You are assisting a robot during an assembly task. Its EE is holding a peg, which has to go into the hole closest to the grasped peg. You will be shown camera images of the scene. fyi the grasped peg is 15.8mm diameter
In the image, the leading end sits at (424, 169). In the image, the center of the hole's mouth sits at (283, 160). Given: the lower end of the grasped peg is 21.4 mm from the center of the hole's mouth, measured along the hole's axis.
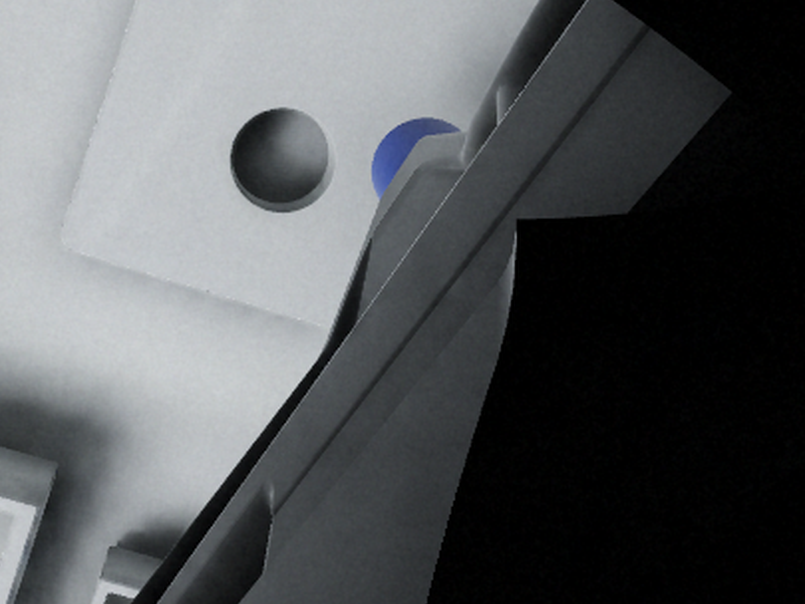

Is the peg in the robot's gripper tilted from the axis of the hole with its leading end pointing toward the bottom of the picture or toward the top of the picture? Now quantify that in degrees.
Unclear from this view: somewhere between 40° up and 19° down. A closer look or another angle would help.

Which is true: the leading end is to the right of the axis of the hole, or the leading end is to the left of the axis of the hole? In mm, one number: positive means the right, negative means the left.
19.9

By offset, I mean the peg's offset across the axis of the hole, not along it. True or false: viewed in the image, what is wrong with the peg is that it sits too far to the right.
True

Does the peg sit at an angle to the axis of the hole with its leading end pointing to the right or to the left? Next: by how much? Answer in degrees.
Can't tell exactly from this view: probably between 20° left and 39° right. A closer look or another angle would help.

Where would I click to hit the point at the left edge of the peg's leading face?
(370, 170)

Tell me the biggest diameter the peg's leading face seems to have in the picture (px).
107 px

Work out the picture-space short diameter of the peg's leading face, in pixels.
102 px

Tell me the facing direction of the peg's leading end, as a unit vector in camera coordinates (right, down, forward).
[-0.11, -0.18, 0.98]

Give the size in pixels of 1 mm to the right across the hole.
6.1

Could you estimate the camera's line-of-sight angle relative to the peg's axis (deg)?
17°

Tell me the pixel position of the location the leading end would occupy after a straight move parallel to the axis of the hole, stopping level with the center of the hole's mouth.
(403, 159)
